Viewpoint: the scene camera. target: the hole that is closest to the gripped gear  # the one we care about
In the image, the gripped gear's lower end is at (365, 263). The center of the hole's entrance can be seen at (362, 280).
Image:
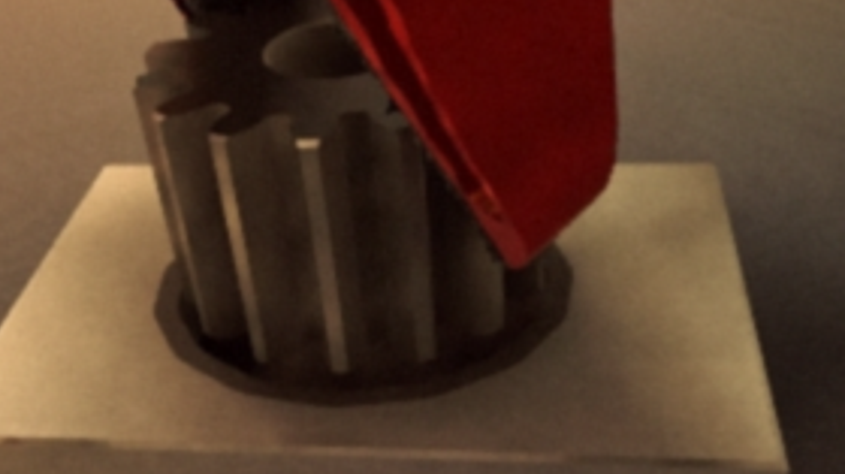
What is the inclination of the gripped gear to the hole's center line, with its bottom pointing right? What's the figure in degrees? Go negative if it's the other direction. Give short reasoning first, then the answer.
Bottom at (365, 263)
20 mm back along its center line: (346, 96)
If it were straight, that would be at (354, 93)
The difference has a component of 8.5 px left
At about 9.6 px/mm, that's 8.5 / 9.6 = 0.9 mm
Its top leans asin(0.9 / 20) = 3° that way, so its bottom points right
So: +3
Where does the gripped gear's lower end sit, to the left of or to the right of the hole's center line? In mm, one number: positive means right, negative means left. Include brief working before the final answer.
Bottom at (365, 263), hole at (362, 280)
Gap along the axis ≈ 3.4 mm
Pushed straight in, it lands at (367, 289)
Its miss has a component of 4.7 px right
Scale that way ≈ 8.4 px/mm
Offset = 4.7 / 8.4 = 0.6 mm
So: +0.6
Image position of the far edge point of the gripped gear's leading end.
(359, 177)
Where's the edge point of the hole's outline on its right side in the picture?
(547, 267)
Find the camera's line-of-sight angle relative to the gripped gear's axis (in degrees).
59
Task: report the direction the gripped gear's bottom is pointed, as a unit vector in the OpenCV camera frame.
[0.10, 0.72, 0.69]
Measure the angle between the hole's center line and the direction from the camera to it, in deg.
59
